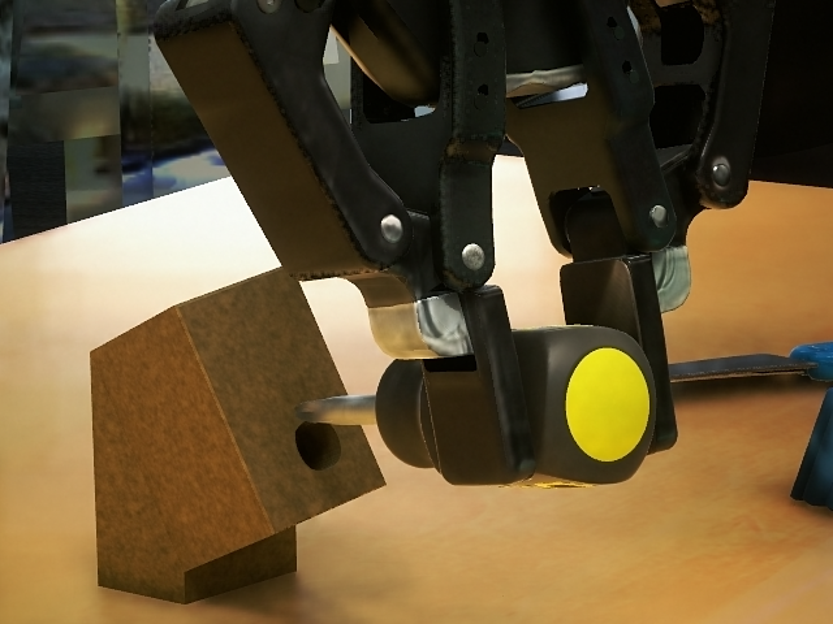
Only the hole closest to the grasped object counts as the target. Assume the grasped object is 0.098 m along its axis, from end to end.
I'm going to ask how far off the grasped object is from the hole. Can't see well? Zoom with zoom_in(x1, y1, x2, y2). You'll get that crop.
zoom_in(100, 300, 360, 560)
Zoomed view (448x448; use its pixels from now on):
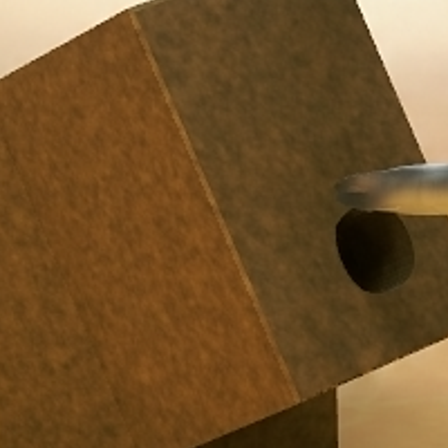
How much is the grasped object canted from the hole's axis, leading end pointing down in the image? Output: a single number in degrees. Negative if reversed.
-14
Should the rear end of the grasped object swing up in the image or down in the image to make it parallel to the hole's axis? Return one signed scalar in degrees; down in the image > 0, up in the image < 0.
-14
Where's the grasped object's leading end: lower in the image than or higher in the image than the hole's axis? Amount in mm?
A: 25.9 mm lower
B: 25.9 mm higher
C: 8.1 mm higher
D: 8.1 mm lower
C
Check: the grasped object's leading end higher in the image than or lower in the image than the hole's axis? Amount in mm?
8.1 mm higher
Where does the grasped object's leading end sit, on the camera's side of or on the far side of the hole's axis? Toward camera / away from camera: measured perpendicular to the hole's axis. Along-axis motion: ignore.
camera's side
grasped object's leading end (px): (342, 191)
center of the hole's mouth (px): (374, 247)
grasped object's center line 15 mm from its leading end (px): (416, 189)
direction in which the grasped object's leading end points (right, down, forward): [-0.63, 0.04, 0.78]
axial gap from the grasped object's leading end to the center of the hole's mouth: 10.4 mm
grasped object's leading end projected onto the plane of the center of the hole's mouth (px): (296, 213)
